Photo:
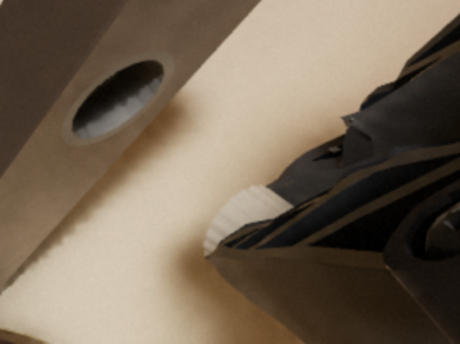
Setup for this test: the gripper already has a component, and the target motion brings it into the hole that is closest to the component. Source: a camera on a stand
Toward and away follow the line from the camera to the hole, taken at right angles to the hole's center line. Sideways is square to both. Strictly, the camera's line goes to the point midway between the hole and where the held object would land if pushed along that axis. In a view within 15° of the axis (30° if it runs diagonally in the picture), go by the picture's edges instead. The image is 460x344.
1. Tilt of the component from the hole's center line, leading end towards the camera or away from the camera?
Away
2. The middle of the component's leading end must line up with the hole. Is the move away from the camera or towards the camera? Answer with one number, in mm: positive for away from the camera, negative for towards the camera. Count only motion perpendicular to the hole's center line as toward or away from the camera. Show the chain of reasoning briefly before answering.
Leading end at (237, 225), hole at (117, 101)
Gap along the axis ≈ 27.9 mm
Pushed straight in, it lands at (147, 104)
Its miss has a component of 20.0 px away from the camera
Scale that way ≈ 2.26 px/mm
Offset = 20.0 / 2.26 = 8.8 mm
Final answer: -8.8
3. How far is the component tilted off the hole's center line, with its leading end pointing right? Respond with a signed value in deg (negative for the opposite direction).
-16
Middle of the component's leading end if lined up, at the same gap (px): (212, 231)
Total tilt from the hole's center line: 26 degrees
